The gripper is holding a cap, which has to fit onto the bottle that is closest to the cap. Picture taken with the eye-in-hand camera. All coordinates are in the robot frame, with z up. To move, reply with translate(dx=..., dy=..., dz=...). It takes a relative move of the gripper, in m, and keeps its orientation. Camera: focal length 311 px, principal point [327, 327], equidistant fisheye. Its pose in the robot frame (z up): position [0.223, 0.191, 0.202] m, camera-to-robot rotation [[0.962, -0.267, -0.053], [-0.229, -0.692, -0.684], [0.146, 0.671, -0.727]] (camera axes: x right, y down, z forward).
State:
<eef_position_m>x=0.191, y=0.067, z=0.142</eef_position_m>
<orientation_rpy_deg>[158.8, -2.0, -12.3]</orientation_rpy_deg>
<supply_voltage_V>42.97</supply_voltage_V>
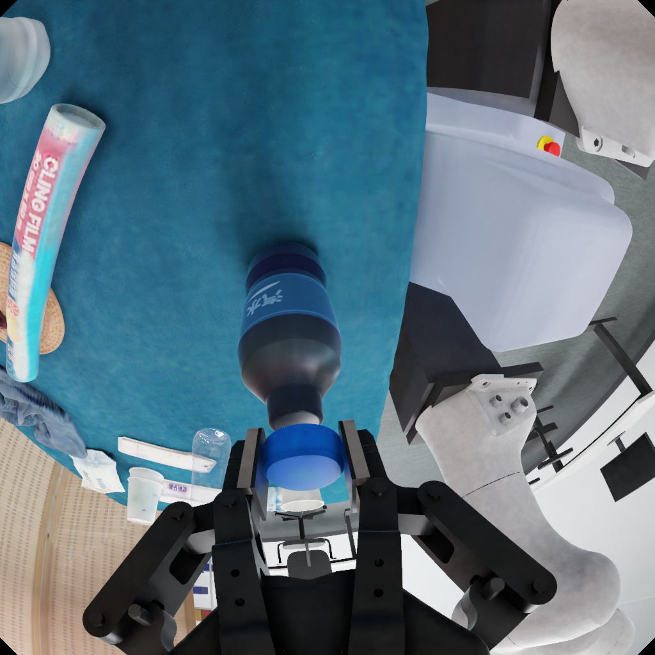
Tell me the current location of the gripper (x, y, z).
x=0.191, y=0.067, z=0.142
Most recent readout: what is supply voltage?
42.97 V
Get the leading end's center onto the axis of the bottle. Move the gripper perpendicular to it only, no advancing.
translate(dx=-0.004, dy=-0.008, dz=0.000)
